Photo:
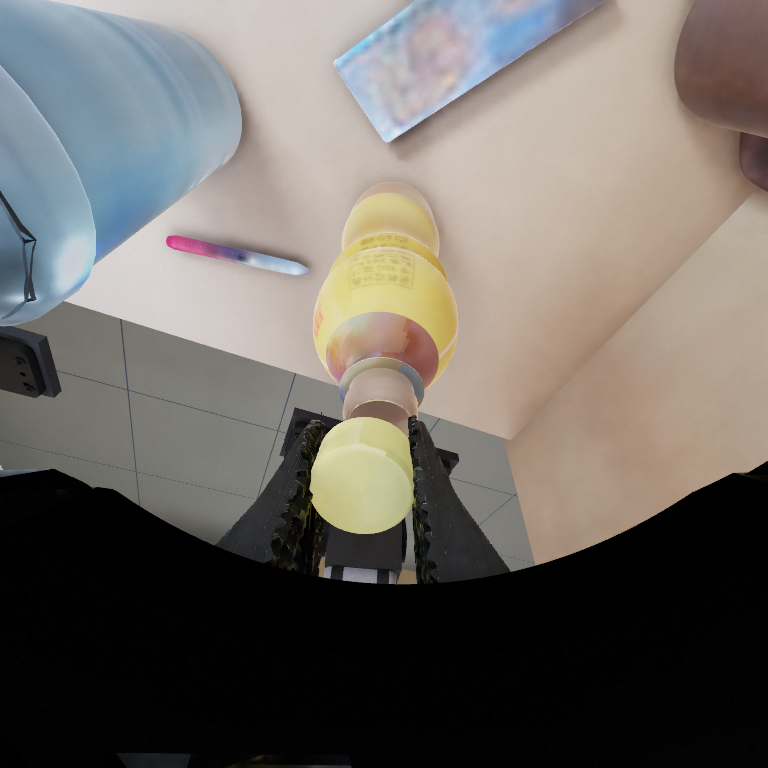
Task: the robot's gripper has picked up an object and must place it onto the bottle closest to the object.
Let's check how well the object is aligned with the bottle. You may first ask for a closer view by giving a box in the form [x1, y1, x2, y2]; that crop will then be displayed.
[240, 350, 440, 550]
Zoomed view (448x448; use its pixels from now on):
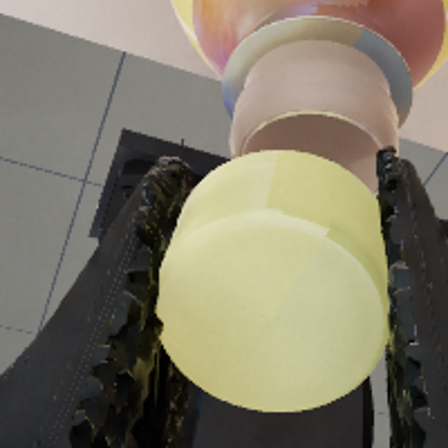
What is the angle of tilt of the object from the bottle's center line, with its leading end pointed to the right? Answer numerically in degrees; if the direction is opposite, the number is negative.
3.0
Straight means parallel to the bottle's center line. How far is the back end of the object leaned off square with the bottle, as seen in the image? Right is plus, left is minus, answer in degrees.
-3.0°
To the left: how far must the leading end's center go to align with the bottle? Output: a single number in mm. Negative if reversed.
-3
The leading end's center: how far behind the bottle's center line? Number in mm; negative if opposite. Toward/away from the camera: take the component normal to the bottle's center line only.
-1
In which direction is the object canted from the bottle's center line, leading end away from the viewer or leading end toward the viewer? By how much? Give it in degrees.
20.5° away
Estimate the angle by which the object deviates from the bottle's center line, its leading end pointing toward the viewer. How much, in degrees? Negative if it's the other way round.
-20.5
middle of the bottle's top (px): [312, 164]
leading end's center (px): [284, 246]
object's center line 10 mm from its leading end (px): [276, 288]
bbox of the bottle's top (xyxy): [233, 106, 392, 214]
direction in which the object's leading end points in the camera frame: [0.06, -0.35, 0.93]
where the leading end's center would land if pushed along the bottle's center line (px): [292, 159]
